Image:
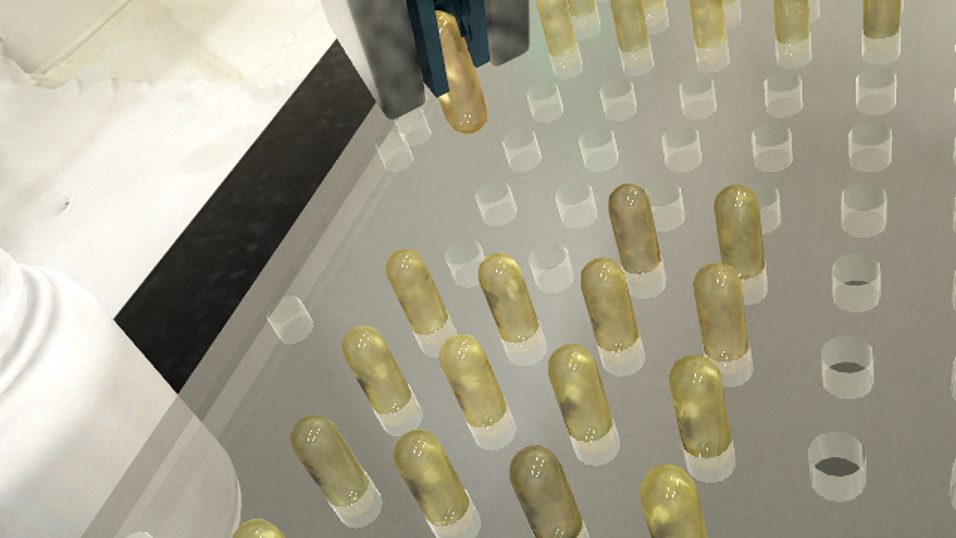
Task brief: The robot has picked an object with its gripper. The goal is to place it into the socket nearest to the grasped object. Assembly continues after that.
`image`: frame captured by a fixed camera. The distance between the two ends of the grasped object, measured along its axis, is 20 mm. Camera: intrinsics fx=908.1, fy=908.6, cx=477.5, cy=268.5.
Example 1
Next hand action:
Tilt the object's top 5° to the far side, pivoting on its bottom. Move the object 5 mm right and 2 mm to the near side. Then push it straight in.
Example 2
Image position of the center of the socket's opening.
x=547, y=255
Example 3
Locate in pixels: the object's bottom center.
x=472, y=129
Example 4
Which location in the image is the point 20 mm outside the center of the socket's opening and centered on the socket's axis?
x=517, y=158
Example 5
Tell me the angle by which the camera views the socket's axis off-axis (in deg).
48
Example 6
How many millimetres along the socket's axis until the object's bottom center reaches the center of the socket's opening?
26 mm
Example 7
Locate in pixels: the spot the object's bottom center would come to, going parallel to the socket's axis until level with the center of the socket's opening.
x=517, y=258
